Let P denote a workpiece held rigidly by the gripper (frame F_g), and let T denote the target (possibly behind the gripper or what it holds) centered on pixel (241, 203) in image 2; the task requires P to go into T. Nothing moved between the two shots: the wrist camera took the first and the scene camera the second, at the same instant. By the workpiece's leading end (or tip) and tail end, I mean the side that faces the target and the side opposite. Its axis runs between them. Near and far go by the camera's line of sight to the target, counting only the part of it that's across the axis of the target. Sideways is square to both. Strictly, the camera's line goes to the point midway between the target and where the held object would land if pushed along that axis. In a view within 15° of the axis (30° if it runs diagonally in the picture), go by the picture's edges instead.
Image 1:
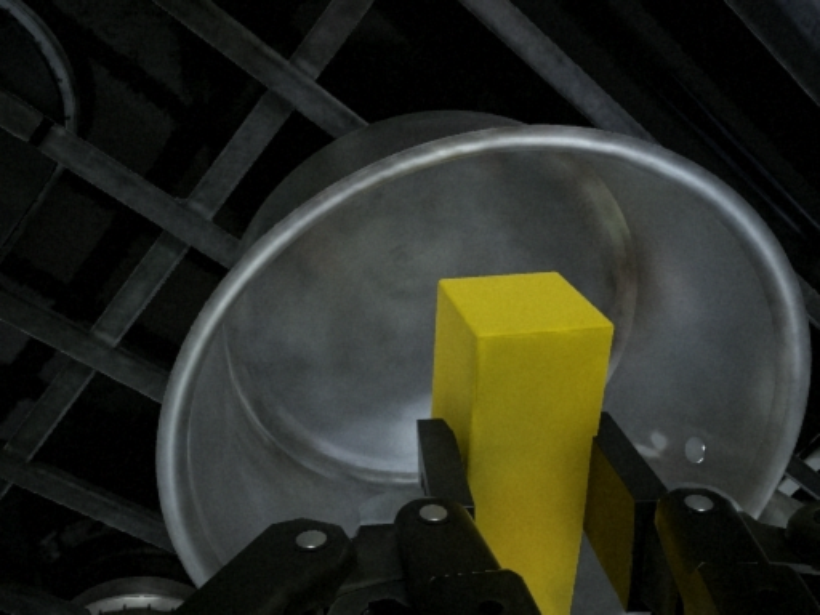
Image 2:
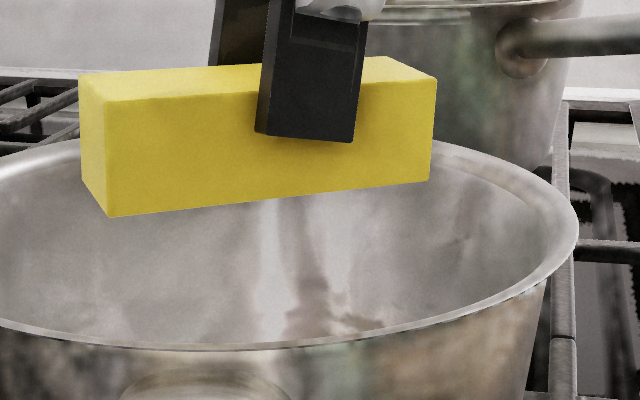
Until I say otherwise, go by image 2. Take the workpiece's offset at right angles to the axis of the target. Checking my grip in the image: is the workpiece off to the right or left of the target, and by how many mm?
Right, 4.4 mm
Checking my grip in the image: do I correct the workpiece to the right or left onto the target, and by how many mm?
Left, 4.4 mm
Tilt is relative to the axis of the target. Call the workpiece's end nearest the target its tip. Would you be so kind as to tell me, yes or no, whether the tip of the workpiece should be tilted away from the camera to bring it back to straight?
No
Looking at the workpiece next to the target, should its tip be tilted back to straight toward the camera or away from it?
Its tip should be tilted back toward the camera.
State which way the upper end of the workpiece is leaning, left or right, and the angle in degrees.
Right, 2 degrees
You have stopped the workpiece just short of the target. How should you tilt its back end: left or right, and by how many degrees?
Left, 2°
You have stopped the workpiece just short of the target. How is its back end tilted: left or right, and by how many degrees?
Right, 2°
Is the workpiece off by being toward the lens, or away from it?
Away from the lens, 8.6 mm.
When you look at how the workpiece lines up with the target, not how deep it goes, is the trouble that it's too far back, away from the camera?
Yes
